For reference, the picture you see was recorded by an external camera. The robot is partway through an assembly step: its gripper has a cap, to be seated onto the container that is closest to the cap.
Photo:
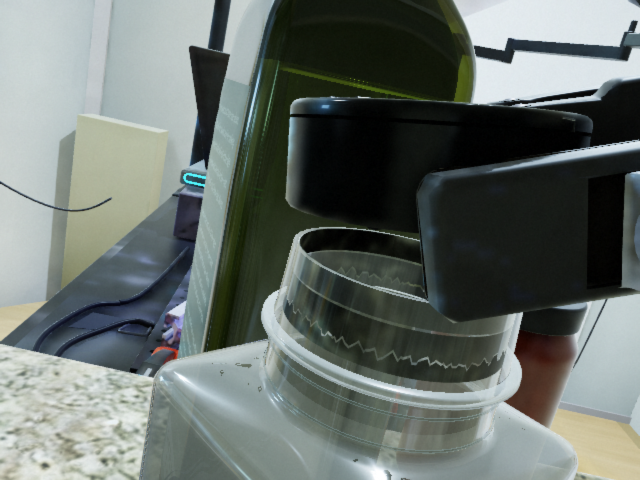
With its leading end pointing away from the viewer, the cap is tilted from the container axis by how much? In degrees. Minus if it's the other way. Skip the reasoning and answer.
-1
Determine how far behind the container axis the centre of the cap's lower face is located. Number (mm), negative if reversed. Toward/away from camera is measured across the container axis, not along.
-3.4
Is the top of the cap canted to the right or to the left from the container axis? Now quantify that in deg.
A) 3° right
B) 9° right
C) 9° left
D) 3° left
C
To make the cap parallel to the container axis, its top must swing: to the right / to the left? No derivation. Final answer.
Right
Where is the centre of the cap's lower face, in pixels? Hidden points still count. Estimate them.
[424, 209]
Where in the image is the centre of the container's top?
[407, 260]
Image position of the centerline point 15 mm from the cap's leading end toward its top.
[432, 132]
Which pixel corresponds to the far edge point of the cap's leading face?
[428, 195]
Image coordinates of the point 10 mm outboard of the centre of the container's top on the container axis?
[420, 214]
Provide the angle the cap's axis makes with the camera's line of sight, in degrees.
82°
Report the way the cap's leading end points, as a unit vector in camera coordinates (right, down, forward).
[-0.07, 0.98, 0.20]
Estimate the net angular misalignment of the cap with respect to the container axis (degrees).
9°
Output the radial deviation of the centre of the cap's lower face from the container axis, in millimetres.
3.5 mm
